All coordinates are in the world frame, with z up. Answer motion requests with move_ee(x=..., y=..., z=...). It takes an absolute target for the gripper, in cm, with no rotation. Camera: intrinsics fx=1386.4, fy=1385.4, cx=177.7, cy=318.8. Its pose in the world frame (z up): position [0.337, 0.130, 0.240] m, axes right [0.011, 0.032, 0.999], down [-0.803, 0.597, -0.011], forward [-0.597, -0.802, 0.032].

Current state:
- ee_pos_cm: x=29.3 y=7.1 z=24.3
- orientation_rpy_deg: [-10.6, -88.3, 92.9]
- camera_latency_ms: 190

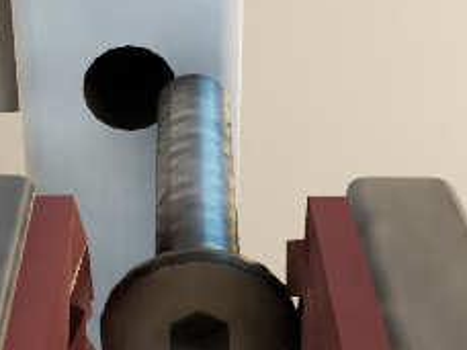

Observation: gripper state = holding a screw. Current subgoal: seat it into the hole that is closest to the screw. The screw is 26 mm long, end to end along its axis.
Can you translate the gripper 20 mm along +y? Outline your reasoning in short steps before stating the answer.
Now at x=29.3 y=7.1 z=24.3
Move by x=0.0 y=2.0 z=0.0
x: 29.3 + 0.0 = 29.3
y: 7.1 + 2.0 = 9.1
z: 24.3 + 0.0 = 24.3
=> move_ee(x=29.3, y=9.1, z=24.3)
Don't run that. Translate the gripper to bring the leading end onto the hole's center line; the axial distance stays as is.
move_ee(x=29.3, y=7.1, z=23.9)
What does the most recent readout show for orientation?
[-10.6, -88.3, 92.9]
